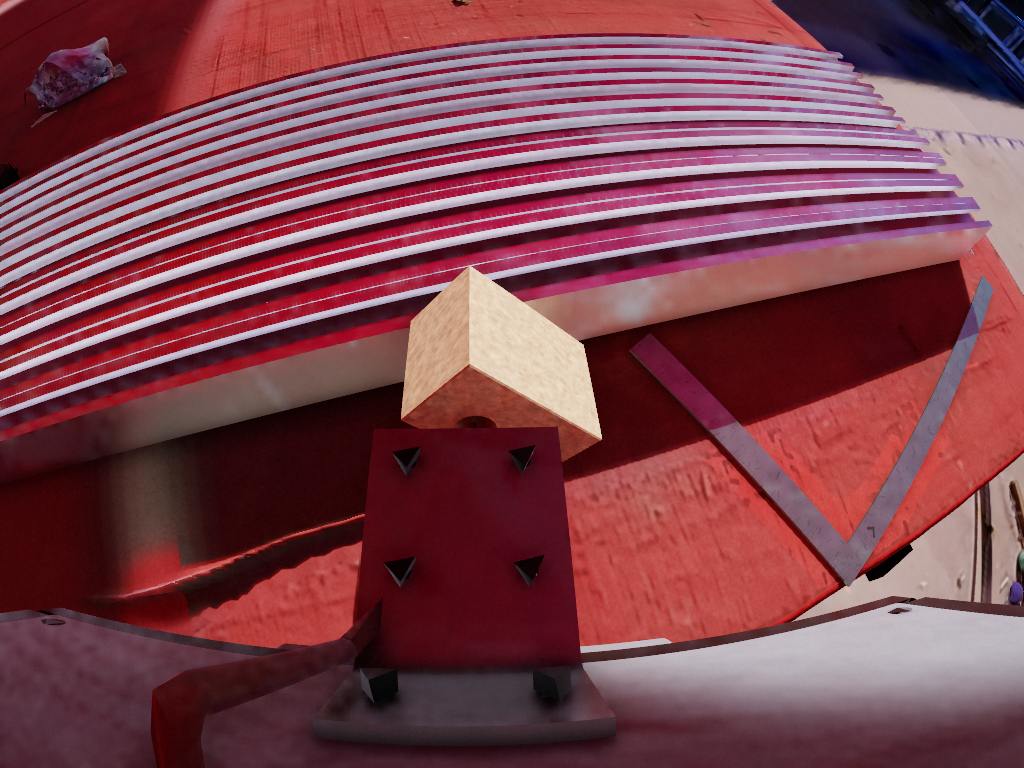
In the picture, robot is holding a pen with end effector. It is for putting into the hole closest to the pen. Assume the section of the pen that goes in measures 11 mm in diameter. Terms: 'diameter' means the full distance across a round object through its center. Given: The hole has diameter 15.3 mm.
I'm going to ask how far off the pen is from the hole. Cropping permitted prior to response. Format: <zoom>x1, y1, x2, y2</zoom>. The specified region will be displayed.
<zoom>430, 350, 530, 450</zoom>
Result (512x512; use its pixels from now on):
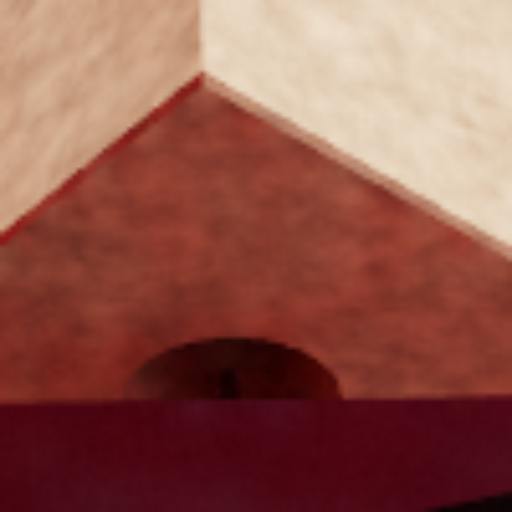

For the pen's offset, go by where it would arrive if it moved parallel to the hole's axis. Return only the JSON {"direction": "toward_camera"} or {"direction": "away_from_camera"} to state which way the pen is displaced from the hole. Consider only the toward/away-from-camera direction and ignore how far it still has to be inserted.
{"direction": "toward_camera"}

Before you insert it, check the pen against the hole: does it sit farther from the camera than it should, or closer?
Closer

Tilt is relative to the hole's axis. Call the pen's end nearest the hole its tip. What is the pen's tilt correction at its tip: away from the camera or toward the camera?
The tip needs 12.2° away from the camera.

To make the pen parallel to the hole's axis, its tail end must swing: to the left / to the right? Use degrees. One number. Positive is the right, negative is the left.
0.4
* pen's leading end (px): (228, 367)
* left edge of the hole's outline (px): (120, 405)
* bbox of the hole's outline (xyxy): [121, 337, 342, 465]
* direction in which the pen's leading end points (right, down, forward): [-0.04, -0.88, 0.47]
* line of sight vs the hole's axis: 54.5°
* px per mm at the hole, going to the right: 14.5
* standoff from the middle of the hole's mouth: 1.2 mm
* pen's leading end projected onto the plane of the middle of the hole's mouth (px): (228, 352)
